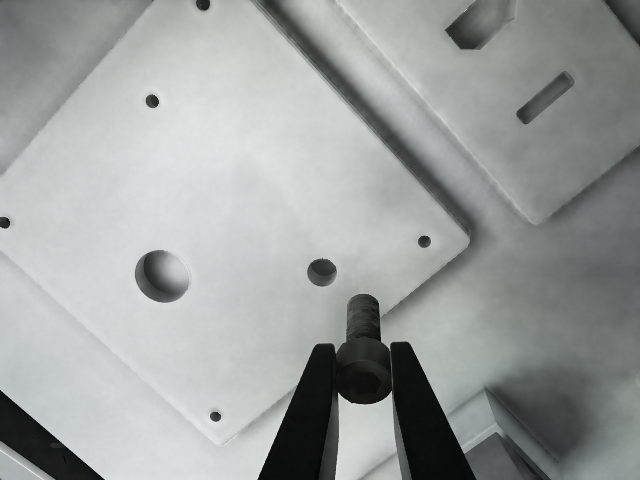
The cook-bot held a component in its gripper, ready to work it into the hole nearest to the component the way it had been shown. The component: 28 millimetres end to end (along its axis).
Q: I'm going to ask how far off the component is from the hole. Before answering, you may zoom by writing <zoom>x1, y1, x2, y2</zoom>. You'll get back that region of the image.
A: <zoom>240, 170, 460, 390</zoom>
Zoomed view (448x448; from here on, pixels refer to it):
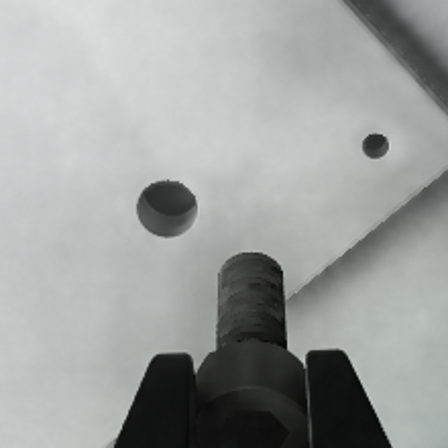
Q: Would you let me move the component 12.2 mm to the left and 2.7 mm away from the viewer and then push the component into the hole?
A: Not yet. Tilt the component's tail end 2.1 degrees to the left and 12.2 degrees toward the viewer, pivoting on its leading end. Then make that move, and push it straight in.
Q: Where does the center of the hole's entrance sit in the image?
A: [167, 209]
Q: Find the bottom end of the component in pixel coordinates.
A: [250, 275]
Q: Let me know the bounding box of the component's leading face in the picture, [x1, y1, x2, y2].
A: [218, 249, 282, 301]
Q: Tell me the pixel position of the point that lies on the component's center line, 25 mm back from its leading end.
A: [252, 413]
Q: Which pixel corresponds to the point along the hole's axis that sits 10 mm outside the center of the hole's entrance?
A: [162, 233]
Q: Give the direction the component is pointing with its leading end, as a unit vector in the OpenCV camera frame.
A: [0.06, -0.49, 0.87]
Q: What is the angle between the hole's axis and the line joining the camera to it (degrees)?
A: 20.7 degrees
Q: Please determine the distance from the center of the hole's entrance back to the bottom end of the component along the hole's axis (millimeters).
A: 27.4 mm
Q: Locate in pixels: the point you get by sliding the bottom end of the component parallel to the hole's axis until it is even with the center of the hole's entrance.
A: [251, 201]
